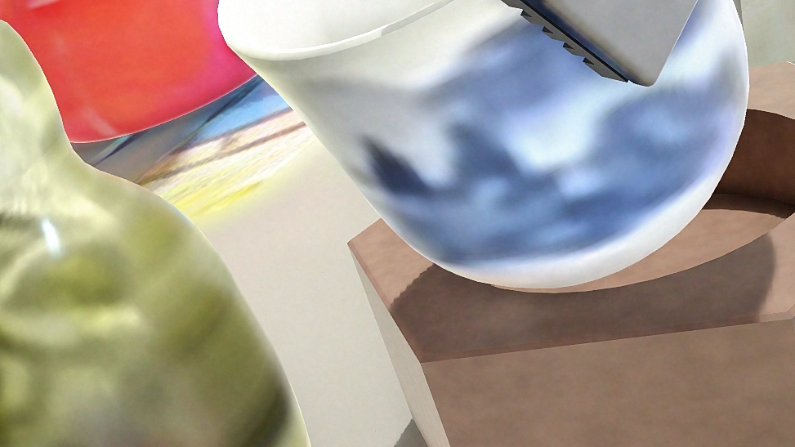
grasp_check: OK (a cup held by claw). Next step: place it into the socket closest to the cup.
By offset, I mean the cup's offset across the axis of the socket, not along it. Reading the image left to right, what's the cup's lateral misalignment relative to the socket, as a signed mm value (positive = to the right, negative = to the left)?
-4.4 mm

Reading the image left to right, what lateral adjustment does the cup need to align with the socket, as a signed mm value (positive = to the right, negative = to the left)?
+4.4 mm

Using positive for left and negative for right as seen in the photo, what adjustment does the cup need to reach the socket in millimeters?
-4.4 mm

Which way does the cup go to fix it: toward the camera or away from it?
Away from the camera, 13.5 mm.

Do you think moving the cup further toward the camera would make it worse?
Yes

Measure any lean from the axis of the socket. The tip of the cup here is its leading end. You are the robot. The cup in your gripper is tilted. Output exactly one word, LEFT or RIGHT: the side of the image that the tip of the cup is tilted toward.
RIGHT

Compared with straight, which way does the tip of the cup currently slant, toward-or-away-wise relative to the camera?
Away from the camera

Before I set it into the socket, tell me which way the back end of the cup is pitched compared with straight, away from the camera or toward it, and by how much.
Toward the camera by 15°

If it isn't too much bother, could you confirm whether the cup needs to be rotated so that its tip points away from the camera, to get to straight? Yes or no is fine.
No
